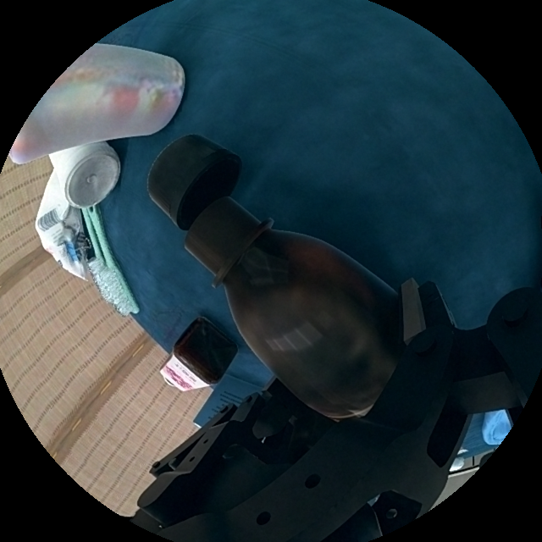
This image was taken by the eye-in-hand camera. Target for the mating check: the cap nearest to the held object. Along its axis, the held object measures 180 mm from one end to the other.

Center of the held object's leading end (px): [208, 223]
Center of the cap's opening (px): [211, 194]
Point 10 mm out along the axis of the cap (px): [233, 211]
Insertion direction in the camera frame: [-0.77, -0.64, -0.04]
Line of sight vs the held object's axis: 70°
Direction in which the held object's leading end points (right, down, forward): [-0.75, -0.66, -0.05]
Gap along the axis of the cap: 3.2 mm
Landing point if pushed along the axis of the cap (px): [202, 218]
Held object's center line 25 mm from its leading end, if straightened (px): [260, 266]
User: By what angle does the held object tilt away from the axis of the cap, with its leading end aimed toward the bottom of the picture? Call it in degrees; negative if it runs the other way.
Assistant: -1
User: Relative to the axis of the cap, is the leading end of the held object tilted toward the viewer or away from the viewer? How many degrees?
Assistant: Toward, 1°
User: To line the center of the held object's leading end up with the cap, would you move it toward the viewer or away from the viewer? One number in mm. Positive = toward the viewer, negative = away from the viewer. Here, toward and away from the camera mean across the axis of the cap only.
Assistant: 7.8
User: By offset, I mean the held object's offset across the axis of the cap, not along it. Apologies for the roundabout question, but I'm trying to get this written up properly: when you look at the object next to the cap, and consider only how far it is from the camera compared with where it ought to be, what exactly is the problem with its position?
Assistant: It's too far from the camera
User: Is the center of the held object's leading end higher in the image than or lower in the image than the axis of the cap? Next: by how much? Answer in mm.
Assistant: Lower, 8.7 mm
